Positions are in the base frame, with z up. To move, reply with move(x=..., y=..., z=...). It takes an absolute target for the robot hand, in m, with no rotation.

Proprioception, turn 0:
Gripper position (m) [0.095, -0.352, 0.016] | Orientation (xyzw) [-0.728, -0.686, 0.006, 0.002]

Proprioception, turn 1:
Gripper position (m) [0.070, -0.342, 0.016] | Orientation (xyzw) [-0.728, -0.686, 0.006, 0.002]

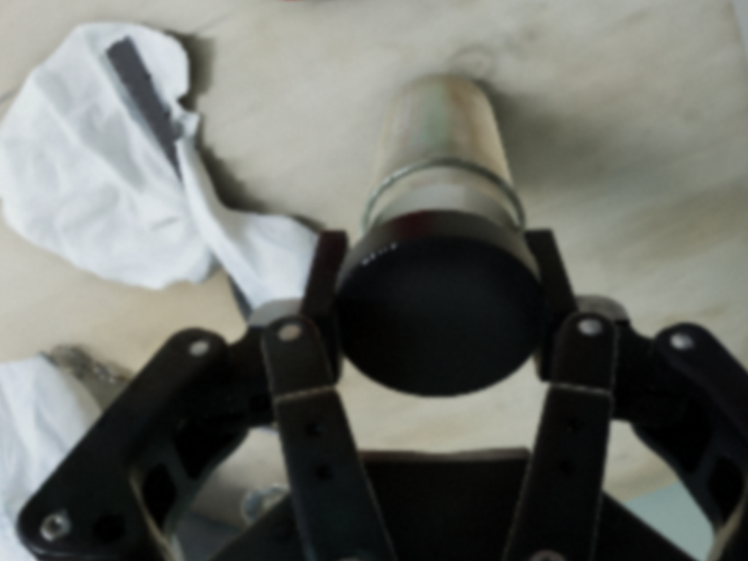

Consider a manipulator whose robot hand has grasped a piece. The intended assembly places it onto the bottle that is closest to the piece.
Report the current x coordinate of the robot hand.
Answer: 0.070
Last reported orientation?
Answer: [-0.728, -0.686, 0.006, 0.002]
